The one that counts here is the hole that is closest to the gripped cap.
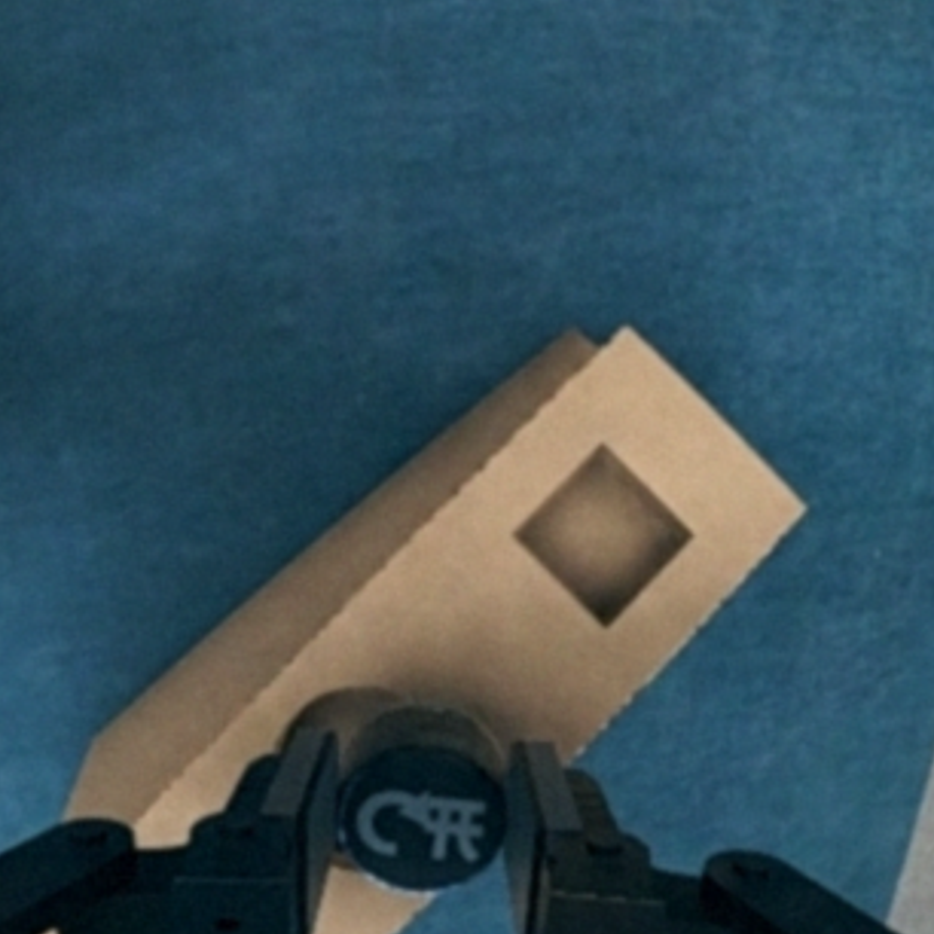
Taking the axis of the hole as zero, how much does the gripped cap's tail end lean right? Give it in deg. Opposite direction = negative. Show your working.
Leading end at (422, 776)
10 mm back along its center line: (421, 801)
If it were straight, that would be at (422, 785)
The difference has a component of 0.9 px left
At about 5.73 px/mm, that's 0.9 / 5.73 = 0.2 mm
Its tail end leans asin(0.2 / 10) = 1° that way, so its leading end points right
Final answer: -1
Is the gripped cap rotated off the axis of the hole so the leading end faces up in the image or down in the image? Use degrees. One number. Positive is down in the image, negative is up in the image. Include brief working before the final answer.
Leading end at (422, 776)
10 mm back along its center line: (421, 801)
If it were straight, that would be at (422, 785)
The difference has a component of 16.4 px down in the image
At about 5.6 px/mm, that's 16.4 / 5.6 = 2.9 mm
Its tail end leans asin(2.9 / 10) = 17° that way, so its leading end points up in the image
Final answer: -17
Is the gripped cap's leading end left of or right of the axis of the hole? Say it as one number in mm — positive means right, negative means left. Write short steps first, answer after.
Leading end at (422, 776), hole at (362, 780)
Gap along the axis ≈ 5.1 mm
Pushed straight in, it lands at (422, 771)
Its miss has a component of 59.8 px right
Scale that way ≈ 5.24 px/mm
Offset = 59.8 / 5.24 = 11.4 mm
Final answer: 11.4
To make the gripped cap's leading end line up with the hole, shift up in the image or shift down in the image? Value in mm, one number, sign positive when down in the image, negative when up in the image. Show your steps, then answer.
Leading end at (422, 776), hole at (362, 780)
Gap along the axis ≈ 5.1 mm
Pushed straight in, it lands at (422, 771)
Its miss has a component of 9.1 px up in the image
Scale that way ≈ 5.15 px/mm
Offset = 9.1 / 5.15 = 1.8 mm
Final answer: 1.8
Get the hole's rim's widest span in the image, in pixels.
190 px
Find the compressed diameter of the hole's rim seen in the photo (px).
184 px
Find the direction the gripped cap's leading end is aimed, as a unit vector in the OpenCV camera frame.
[0.01, -0.28, 0.96]
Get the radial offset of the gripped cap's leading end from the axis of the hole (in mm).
11.5 mm
